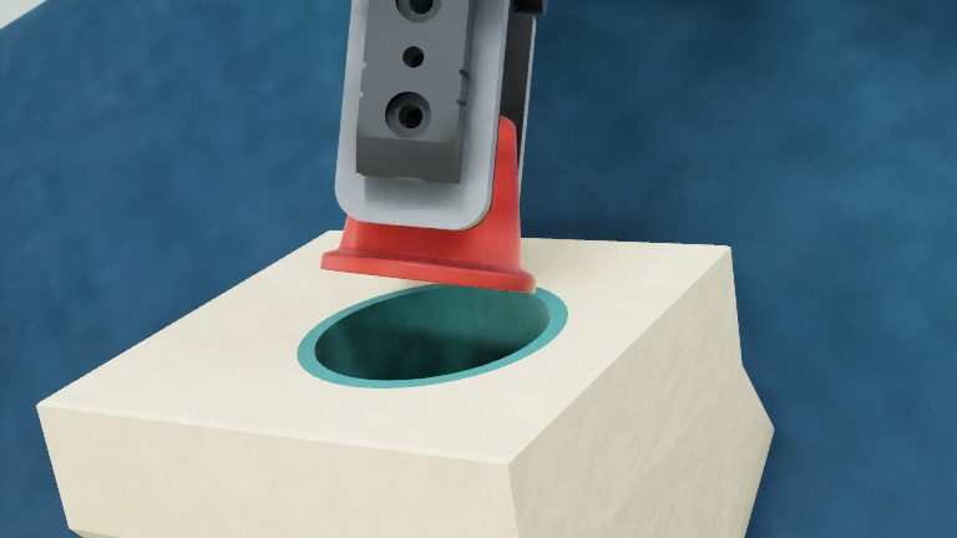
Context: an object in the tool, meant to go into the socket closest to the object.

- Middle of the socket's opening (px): [432, 330]
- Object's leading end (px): [427, 281]
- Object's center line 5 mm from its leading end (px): [431, 249]
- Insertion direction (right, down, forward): [0.15, 0.93, 0.33]
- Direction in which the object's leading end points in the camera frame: [-0.11, 0.99, -0.01]
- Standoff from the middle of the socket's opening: 8.2 mm
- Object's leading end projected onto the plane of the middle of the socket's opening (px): [436, 329]
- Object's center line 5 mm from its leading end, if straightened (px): [422, 251]

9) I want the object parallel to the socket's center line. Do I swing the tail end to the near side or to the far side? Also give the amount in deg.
19° to the near side

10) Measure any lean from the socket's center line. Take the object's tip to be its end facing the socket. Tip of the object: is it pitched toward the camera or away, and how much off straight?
Toward, 19°

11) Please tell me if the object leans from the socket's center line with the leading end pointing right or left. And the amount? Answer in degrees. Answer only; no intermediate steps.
16° left

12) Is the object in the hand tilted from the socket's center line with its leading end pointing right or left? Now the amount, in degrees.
16° left
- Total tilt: 25°
